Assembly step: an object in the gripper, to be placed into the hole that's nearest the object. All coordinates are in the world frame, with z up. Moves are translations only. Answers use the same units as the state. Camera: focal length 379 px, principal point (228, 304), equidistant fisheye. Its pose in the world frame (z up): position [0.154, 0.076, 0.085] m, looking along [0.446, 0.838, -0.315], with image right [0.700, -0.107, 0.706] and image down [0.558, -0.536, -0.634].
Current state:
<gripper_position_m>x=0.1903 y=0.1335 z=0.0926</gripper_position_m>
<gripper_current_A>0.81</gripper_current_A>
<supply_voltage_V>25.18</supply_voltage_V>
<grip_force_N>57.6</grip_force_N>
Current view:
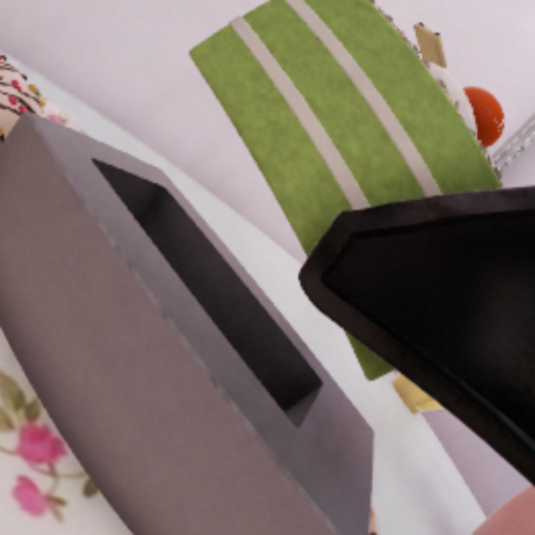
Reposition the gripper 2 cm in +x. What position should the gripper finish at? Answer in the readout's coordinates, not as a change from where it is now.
x=0.2103 y=0.1335 z=0.0926
